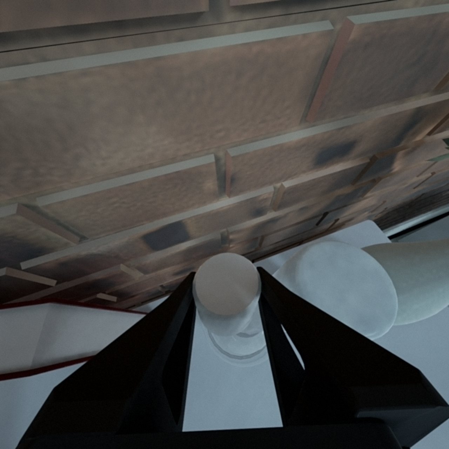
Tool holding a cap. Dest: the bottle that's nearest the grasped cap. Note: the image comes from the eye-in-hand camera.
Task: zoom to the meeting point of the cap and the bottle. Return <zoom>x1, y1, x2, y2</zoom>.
<zoom>170, 220, 320, 370</zoom>
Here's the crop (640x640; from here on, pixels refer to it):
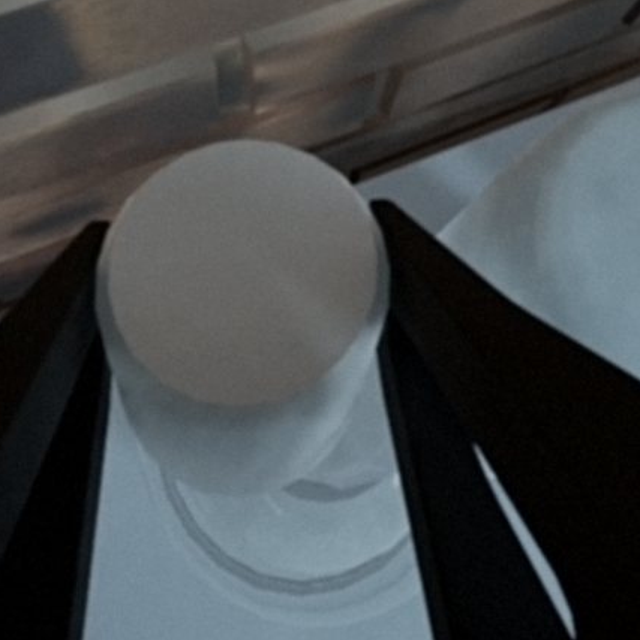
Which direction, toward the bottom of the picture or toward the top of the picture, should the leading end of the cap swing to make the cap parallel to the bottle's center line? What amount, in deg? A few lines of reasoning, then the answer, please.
Leading end at (241, 350)
20 mm back along its center line: (242, 292)
If it were straight, that would be at (242, 333)
The difference has a component of 41.7 px toward the top of the picture
At about 8.35 px/mm, that's 41.7 / 8.35 = 5.0 mm
Its rear end leans asin(5.0 / 20) = 14° that way, so its leading end points toward the bottom of the picture
Answer: 14° up
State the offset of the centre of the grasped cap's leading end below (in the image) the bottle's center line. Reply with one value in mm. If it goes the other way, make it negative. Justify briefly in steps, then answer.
Leading end at (241, 350), bottle at (339, 373)
Gap along the axis ≈ 14.7 mm
Pushed straight on, it lands at (241, 360)
Its miss has a component of 12.8 px toward the top of the picture
Scale that way ≈ 6.69 px/mm
Offset = 12.8 / 6.69 = 1.9 mm
Answer: -1.9
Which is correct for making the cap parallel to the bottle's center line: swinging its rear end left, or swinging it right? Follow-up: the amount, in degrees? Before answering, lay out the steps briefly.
Leading end at (241, 350)
20 mm back along its center line: (242, 292)
If it were straight, that would be at (242, 333)
The difference has a component of 0.0 px right
At about 7.92 px/mm, that's 0.0 / 7.92 = 0.0 mm
Its rear end leans asin(0.0 / 20) = 0° that way
Answer: 0°
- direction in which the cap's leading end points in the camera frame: [0.00, 0.68, 0.73]
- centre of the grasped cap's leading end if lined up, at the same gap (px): (350, 364)
